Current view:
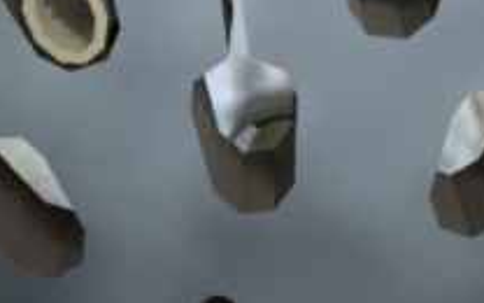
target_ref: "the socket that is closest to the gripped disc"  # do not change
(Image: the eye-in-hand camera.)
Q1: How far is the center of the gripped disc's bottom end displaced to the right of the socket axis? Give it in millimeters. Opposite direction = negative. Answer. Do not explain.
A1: -0.2
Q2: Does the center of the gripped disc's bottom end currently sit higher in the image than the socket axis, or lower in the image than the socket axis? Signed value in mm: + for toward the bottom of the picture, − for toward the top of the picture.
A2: -5.1
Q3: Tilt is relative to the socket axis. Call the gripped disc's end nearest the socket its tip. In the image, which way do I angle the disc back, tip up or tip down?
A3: Tip down
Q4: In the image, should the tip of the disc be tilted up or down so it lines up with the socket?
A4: down
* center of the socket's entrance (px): (288,183)
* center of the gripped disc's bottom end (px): (286,157)
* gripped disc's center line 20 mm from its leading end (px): (288,213)
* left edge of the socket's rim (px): (210,184)
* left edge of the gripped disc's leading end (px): (245,157)
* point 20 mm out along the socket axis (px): (288,218)
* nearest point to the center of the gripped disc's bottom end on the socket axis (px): (288,188)
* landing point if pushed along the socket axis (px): (286,153)
